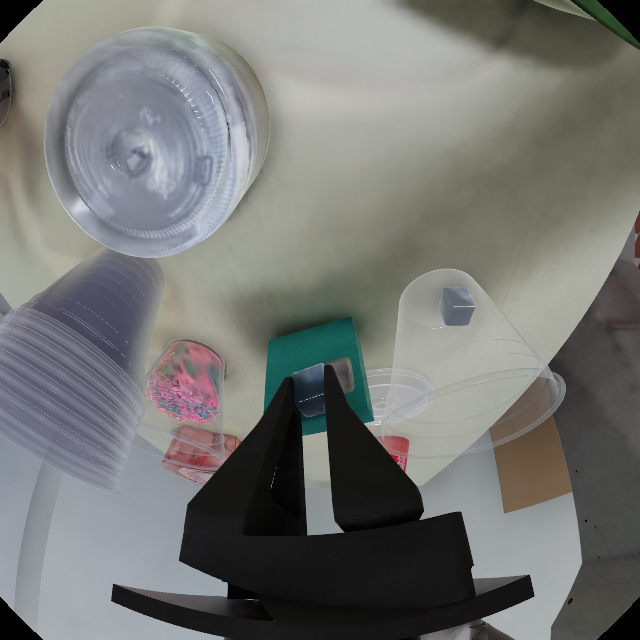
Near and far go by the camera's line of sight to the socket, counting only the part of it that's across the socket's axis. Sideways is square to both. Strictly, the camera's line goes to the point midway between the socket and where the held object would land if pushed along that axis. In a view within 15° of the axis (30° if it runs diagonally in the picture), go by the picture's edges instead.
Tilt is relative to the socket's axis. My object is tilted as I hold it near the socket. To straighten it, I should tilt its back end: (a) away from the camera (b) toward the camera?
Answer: a

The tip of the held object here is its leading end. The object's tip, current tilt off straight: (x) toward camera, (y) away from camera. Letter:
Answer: y

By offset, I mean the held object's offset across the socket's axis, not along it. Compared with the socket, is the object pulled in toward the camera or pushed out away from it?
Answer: Pulled in

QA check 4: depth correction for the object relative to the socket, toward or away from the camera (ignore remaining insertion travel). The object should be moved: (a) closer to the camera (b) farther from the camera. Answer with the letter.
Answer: b

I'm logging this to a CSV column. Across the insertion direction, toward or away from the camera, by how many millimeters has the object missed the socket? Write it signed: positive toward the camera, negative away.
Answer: 17.0

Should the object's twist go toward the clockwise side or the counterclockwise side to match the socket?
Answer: clockwise

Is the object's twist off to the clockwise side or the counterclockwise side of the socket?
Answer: counterclockwise

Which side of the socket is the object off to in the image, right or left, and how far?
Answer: Left, 11.0 mm
